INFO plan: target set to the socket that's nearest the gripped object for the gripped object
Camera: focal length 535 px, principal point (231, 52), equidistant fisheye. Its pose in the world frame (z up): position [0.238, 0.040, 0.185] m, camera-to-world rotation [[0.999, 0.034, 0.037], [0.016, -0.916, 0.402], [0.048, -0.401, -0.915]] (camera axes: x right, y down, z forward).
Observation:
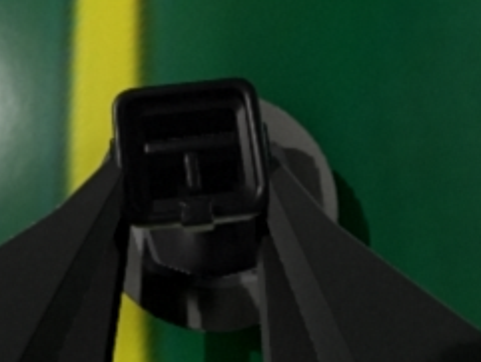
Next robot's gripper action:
Shift the gripped object 5.3 mm to the right and 7.9 mm toward the bottom of the picture. Then slide it straight in.
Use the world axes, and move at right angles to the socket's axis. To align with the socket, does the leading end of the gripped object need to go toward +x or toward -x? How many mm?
+x, 5.4 mm
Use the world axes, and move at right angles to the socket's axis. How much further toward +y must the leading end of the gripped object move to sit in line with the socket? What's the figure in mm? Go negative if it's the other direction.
-7.8
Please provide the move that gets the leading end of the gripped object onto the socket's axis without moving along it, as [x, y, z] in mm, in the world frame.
[5.4, -7.8, 0.0]
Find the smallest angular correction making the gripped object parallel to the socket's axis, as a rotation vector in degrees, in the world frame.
[0, 1, 0]
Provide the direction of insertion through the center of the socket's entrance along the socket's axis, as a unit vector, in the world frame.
[0.00, 0.00, -1.00]
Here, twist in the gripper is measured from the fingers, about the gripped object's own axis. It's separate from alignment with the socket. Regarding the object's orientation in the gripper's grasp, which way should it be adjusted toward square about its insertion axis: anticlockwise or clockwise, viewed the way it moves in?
Clockwise
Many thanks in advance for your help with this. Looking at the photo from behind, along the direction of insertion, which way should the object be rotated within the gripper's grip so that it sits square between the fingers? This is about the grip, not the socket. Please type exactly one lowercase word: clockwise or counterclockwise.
clockwise
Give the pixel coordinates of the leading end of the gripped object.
(193, 171)
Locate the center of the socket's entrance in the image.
(215, 207)
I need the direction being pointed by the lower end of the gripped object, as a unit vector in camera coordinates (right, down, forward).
[-0.03, 0.40, 0.92]
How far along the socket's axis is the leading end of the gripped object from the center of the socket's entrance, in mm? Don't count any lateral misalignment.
Can't tell exactly when looking along the axis: about 1 to 15 mm. A look from the side would settle it.
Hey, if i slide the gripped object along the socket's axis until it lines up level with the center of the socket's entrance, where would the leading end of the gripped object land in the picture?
(194, 175)
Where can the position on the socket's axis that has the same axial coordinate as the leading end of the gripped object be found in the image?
(215, 204)
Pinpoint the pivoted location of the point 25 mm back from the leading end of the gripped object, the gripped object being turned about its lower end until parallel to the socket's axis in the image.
(191, 147)
